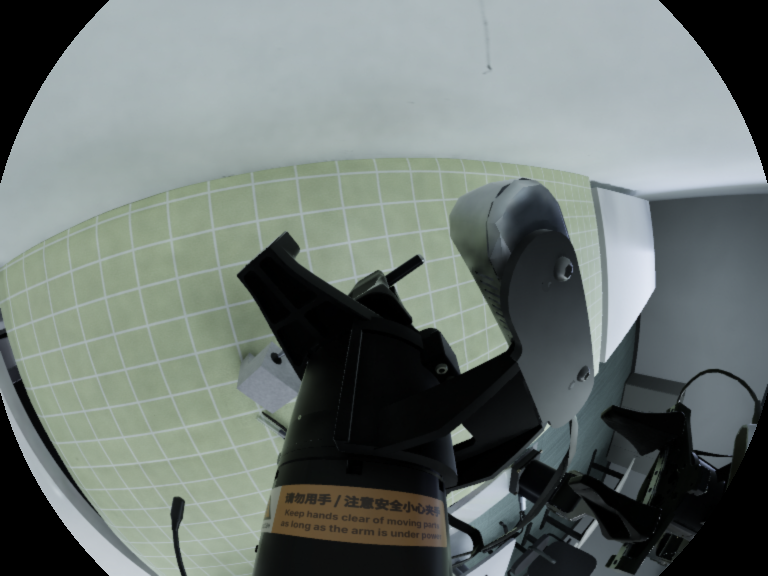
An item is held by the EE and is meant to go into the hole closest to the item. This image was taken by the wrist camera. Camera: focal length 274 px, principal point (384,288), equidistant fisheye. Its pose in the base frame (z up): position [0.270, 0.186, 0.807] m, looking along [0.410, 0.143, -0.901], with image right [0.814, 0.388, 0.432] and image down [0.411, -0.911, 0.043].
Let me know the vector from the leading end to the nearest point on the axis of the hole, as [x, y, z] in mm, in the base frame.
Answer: [0.1, 0.1, -0.2]

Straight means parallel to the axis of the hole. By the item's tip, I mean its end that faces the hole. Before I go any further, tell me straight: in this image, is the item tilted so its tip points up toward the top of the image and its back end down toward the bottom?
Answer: Yes

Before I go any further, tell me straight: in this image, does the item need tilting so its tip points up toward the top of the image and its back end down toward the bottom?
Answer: No

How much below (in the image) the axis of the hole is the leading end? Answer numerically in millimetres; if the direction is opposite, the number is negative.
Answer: 0.0

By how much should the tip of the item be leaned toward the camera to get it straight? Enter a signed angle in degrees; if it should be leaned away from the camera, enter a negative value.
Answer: -7°

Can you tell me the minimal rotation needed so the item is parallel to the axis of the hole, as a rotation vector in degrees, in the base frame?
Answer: [3, -5, 6]

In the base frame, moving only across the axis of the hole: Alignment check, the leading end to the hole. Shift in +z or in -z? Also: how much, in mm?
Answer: -z, 0.2 mm

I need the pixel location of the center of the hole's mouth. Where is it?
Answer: (276,358)

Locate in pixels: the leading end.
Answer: (278,356)

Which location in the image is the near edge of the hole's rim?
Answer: (273,361)

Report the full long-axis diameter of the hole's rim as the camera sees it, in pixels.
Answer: 13 px

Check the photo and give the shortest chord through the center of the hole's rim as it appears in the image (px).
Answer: 8 px

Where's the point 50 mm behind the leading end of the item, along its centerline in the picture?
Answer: (326,323)

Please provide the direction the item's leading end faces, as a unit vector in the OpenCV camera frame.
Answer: [-0.82, 0.56, 0.07]

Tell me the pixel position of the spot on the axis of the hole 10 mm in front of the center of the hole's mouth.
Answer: (283,352)

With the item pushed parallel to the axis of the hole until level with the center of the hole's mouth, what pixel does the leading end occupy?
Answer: (276,358)

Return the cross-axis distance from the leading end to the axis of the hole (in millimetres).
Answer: 0.2 mm
